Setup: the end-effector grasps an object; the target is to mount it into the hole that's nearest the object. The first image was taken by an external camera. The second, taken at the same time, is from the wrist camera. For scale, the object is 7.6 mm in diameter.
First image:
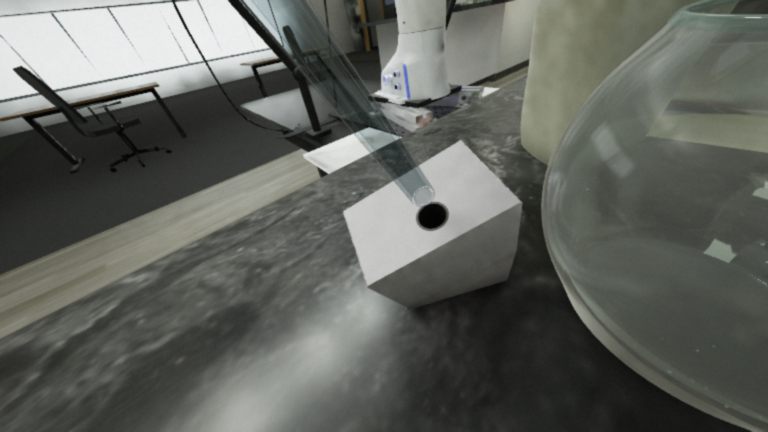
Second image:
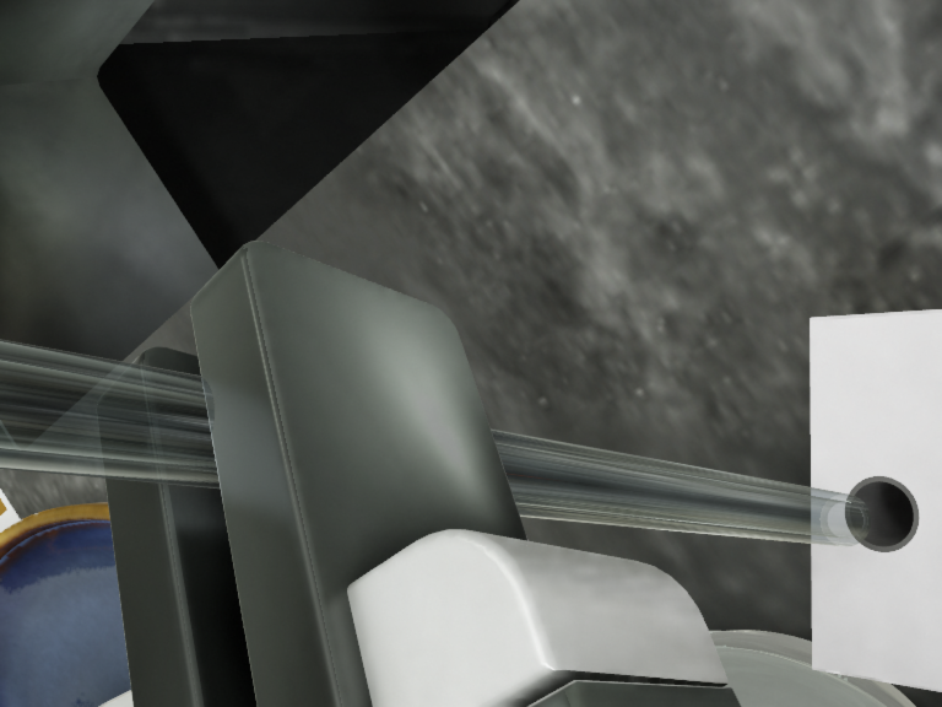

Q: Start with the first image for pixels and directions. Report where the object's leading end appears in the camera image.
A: (423, 196)
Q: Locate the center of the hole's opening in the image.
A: (431, 215)
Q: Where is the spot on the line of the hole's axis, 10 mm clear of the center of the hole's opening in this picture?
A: (424, 201)
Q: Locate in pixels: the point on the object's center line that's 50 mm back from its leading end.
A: (297, 29)
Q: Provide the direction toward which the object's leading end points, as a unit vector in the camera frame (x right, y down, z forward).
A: [0.50, 0.44, 0.75]
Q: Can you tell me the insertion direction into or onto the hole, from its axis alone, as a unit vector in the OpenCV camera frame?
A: [0.40, 0.47, 0.79]
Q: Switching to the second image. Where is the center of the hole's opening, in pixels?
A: (881, 514)
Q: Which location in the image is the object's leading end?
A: (845, 520)
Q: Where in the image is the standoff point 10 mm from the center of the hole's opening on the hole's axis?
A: (852, 517)
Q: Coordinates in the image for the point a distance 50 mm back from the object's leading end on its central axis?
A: (663, 495)
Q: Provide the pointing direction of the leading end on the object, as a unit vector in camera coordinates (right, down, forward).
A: [0.66, 0.17, 0.73]
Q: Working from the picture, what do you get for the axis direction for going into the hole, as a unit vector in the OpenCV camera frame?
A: [0.69, 0.06, 0.72]
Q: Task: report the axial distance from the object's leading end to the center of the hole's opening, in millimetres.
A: 12.3 mm
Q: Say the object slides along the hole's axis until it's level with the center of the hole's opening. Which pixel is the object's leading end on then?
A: (881, 516)
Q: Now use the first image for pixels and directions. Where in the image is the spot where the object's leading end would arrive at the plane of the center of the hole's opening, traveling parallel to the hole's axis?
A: (432, 215)
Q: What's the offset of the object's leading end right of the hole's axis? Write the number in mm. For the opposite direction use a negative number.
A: 0.3
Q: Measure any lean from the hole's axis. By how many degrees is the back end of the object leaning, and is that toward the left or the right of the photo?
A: 6°, toward the left.
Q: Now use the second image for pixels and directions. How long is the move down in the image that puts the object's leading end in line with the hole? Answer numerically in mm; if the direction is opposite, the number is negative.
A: -0.3
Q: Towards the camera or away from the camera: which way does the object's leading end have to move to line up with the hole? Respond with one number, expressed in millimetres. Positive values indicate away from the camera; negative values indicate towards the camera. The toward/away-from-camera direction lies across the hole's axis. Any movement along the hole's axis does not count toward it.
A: -0.1
